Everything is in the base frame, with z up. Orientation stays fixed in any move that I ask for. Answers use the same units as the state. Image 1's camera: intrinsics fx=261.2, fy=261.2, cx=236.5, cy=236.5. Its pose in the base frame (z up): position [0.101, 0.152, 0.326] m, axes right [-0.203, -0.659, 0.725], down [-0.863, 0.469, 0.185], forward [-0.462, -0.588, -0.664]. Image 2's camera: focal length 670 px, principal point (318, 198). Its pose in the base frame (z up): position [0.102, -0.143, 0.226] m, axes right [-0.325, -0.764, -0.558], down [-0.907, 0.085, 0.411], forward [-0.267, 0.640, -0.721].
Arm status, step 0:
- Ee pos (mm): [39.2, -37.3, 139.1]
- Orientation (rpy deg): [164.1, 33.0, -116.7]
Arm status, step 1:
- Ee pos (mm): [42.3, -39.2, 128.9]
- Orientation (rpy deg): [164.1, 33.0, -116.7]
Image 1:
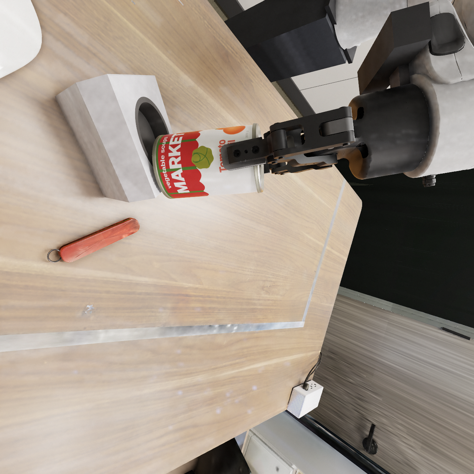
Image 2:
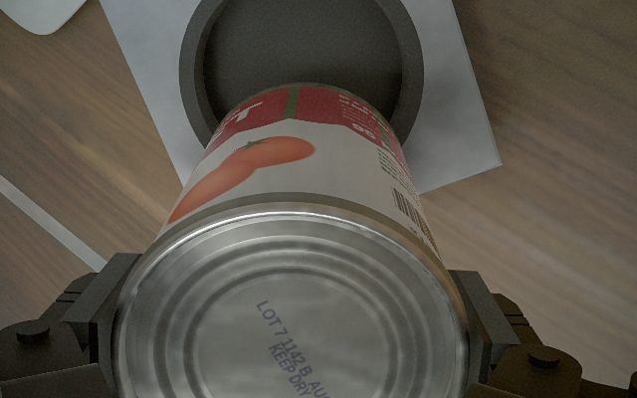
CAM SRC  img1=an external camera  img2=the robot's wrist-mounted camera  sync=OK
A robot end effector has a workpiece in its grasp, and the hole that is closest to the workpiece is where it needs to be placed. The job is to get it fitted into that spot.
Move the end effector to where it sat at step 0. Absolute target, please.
[39.2, -37.3, 139.1]

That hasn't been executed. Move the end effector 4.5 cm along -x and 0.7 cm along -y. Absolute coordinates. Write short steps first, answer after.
Now at [42.3, -39.2, 128.9]
Move by [-45.0, -7.0, 0.0]
x: 42.3 - 45.0 = -2.7
y: -39.2 - 7.0 = -46.2
z: 128.9 + 0.0 = 128.9
=> [-2.7, -46.2, 128.9]
